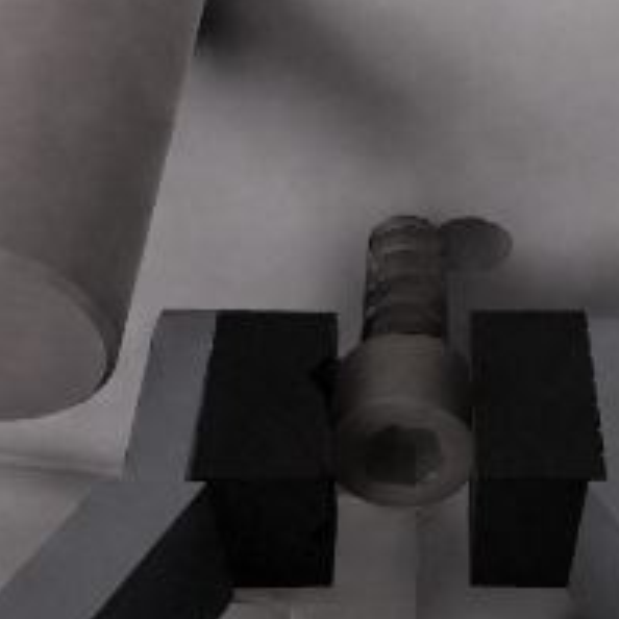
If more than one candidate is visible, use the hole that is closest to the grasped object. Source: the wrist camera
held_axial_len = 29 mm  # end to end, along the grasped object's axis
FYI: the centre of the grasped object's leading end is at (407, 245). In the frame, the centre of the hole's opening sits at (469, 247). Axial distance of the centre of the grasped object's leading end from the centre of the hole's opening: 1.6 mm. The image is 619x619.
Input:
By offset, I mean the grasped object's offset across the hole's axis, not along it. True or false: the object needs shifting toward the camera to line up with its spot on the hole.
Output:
False
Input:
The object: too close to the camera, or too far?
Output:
Too close
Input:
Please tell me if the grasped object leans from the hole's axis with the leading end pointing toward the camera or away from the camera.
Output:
Away
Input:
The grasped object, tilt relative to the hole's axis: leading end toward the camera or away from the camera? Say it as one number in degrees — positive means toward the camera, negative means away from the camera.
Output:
-12
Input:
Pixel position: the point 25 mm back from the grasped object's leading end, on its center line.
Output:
(402, 425)
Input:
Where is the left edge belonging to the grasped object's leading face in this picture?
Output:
(367, 245)
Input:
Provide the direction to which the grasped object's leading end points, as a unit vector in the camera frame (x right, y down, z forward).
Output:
[-0.01, -0.52, 0.86]
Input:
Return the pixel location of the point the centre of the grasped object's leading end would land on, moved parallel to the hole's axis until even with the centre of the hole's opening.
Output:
(407, 233)
